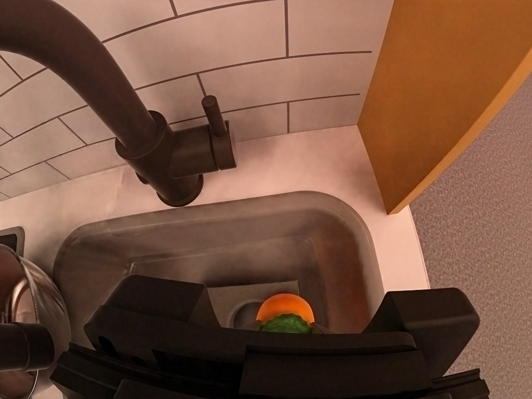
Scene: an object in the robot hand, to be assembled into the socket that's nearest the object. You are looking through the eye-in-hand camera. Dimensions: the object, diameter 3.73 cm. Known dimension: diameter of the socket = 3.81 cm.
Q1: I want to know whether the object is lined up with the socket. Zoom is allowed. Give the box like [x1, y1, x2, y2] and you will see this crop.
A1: [160, 219, 340, 399]
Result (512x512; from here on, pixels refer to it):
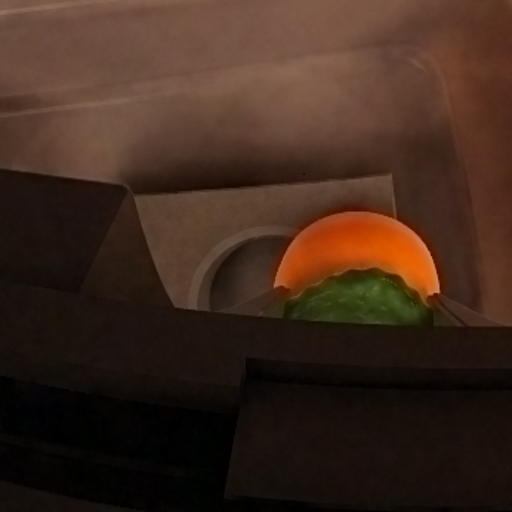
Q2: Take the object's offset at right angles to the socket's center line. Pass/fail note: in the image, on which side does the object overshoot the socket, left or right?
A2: Right
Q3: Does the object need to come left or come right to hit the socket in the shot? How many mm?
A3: Left, 20.8 mm
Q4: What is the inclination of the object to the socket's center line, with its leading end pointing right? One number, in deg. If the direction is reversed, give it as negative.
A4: 1
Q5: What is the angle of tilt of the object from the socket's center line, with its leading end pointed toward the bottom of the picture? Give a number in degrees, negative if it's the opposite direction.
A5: -14
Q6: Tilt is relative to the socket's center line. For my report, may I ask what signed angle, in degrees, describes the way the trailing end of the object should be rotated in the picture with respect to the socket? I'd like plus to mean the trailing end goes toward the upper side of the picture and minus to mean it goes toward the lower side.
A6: +14°
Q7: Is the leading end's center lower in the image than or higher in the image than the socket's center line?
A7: higher
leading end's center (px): (357,283)
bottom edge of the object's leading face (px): (358,353)
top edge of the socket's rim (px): (273,234)
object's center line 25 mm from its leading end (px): (354,319)
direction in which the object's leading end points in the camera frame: [0.09, 0.12, 0.99]
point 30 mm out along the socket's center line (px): (257,322)
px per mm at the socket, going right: 4.1
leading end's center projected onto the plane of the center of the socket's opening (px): (357,281)
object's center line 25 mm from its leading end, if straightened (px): (357,290)
